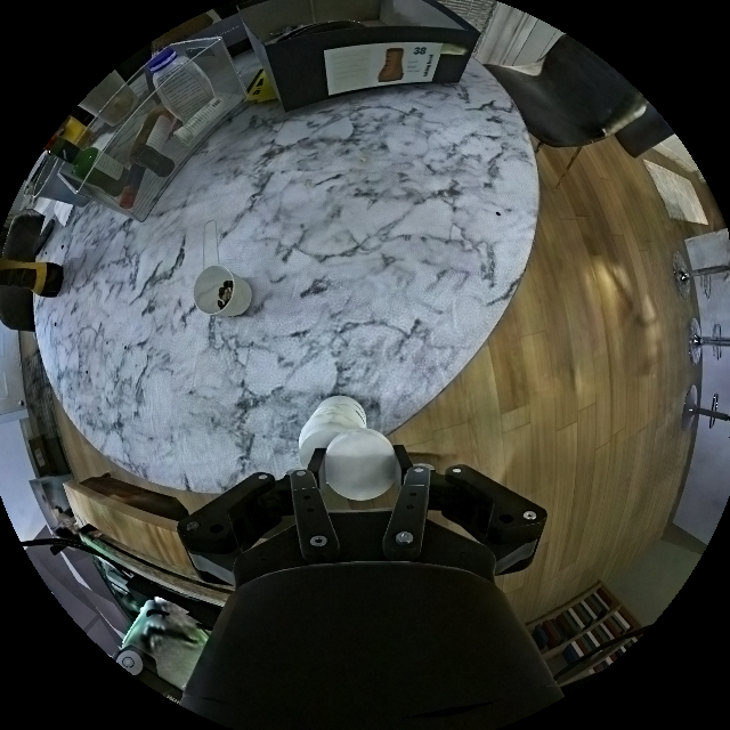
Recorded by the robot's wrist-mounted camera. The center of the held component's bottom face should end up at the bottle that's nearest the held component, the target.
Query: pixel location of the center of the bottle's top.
(328, 458)
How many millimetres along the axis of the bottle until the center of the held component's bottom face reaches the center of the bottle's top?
3 mm
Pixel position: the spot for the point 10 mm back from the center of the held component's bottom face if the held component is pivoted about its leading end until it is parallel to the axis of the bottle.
(360, 468)
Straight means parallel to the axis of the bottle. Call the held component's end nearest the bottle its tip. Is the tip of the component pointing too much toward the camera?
No
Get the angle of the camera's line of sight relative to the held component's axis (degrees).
20.4°
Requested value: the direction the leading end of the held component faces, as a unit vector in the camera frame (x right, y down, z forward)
[-0.01, 0.01, 1.00]
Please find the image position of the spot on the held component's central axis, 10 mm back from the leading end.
(360, 466)
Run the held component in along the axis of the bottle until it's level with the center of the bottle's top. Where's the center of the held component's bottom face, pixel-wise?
(360, 459)
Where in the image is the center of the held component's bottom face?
(360, 461)
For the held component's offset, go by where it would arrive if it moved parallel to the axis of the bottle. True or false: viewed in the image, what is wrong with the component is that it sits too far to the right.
True
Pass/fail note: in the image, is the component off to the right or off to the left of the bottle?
Off to the right
